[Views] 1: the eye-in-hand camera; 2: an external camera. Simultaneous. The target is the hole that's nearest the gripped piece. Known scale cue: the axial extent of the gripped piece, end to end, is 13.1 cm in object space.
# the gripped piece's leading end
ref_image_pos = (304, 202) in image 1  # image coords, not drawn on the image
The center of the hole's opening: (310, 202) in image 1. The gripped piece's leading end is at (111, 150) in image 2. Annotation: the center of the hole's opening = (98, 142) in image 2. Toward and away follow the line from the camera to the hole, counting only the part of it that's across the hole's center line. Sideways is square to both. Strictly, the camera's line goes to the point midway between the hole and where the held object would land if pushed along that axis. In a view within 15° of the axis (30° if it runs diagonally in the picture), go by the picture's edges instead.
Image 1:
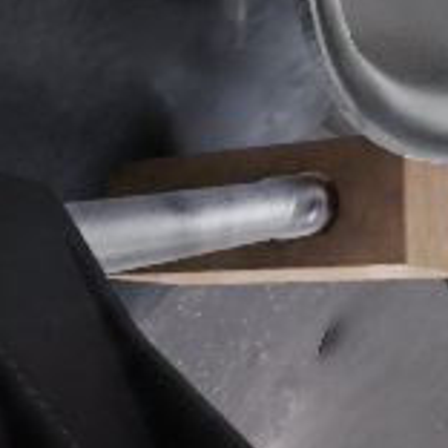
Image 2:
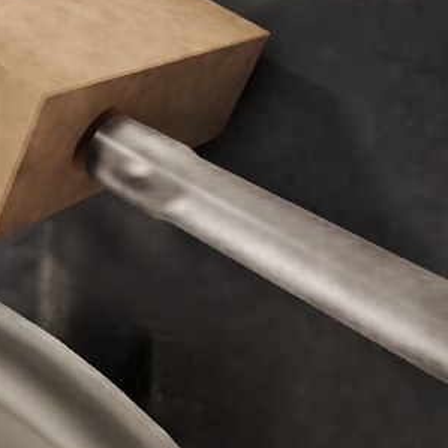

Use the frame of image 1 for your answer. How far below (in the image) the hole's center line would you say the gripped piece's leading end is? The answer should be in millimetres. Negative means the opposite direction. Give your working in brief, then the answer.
Leading end at (304, 202), hole at (310, 202)
Gap along the axis ≈ 3.0 mm
Pushed straight in, it lands at (311, 204)
Its miss has a component of 1.2 px down in the image
Scale that way ≈ 4.46 px/mm
Offset = 1.2 / 4.46 = 0.3 mm
Answer: +0.3
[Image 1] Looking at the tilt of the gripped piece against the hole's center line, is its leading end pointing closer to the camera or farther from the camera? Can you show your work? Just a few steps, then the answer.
Leading end at (304, 202)
50 mm back along its center line: (185, 219)
If it were straight, that would be at (159, 168)
The difference has a component of 33.1 px closer to the camera
At about 4.04 px/mm, that's 33.1 / 4.04 = 8.2 mm
Its back end leans asin(8.2 / 50) = 9° that way, so its leading end points farther from the camera
Answer: Farther
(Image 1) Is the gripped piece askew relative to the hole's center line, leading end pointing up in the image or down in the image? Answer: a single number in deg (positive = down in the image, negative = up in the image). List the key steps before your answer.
Leading end at (304, 202)
50 mm back along its center line: (185, 219)
If it were straight, that would be at (159, 168)
The difference has a component of 43.1 px down in the image
At about 5.53 px/mm, that's 43.1 / 5.53 = 7.8 mm
Its back end leans asin(7.8 / 50) = 9° that way, so its leading end points up in the image
Answer: -9
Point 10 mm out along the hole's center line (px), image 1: (285, 197)
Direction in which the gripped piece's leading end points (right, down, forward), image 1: [0.45, 0.14, 0.88]
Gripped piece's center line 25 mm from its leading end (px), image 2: (234, 217)
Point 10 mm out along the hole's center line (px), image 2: (143, 174)
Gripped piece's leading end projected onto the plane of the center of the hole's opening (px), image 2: (98, 140)
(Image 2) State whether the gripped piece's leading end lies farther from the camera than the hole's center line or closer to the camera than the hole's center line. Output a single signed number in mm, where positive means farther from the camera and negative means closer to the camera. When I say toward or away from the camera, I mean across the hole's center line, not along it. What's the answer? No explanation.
-0.5
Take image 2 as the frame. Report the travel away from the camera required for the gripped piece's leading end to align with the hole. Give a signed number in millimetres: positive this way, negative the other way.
+0.5
